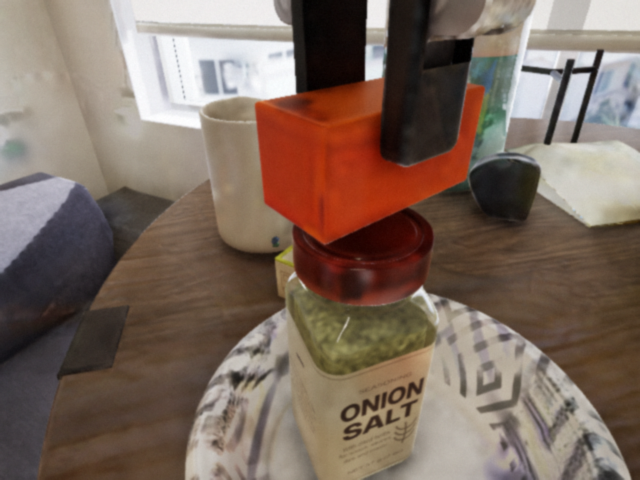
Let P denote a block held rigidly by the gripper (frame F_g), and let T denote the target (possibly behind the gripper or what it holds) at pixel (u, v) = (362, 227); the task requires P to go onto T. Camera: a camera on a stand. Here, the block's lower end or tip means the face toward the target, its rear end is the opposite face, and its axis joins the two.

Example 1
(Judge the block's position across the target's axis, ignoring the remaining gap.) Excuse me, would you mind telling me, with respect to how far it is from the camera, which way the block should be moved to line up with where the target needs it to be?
Nearer the camera
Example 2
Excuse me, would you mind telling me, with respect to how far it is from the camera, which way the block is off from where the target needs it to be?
Too far from the camera
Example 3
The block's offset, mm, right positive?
1.8 mm
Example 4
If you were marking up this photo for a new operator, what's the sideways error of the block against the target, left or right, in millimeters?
Right, 1.8 mm
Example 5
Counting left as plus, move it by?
1.8 mm
